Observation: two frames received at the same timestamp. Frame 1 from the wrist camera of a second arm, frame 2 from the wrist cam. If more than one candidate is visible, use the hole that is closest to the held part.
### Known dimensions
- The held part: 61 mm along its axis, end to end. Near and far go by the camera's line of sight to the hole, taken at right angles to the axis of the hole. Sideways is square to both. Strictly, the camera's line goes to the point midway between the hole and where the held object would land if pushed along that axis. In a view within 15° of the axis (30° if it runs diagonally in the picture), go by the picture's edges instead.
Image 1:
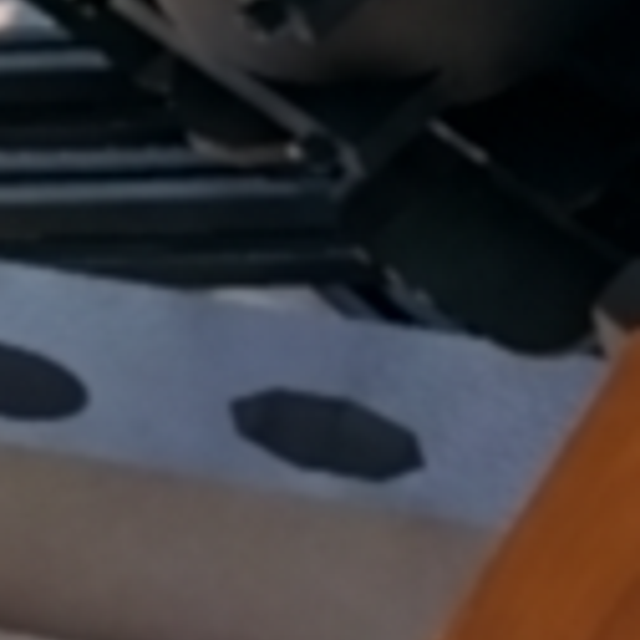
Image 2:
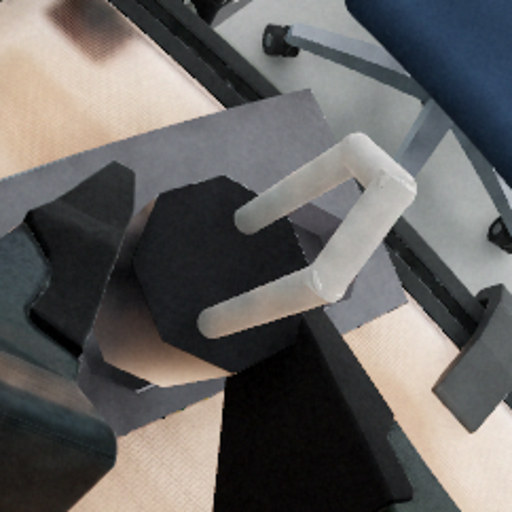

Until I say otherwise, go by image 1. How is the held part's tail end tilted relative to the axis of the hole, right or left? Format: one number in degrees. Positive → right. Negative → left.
9
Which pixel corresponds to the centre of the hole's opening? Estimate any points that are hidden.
[326, 433]
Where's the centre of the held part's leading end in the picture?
[423, 239]
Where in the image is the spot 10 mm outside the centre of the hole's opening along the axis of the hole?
[359, 377]
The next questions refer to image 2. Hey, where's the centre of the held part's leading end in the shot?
[159, 305]
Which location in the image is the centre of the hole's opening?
[137, 327]
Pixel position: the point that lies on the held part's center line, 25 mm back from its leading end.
[226, 271]
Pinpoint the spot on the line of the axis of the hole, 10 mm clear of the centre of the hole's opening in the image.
[145, 321]
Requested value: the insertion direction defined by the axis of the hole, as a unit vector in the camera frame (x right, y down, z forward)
[-0.27, 0.18, 0.95]
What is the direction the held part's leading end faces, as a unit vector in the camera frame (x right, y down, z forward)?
[-0.42, 0.20, 0.89]
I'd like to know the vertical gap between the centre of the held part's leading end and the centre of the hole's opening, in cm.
3.3
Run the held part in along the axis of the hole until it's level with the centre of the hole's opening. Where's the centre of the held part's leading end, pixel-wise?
[128, 330]
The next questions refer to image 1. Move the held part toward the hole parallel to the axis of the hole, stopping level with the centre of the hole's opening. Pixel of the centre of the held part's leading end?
[311, 431]
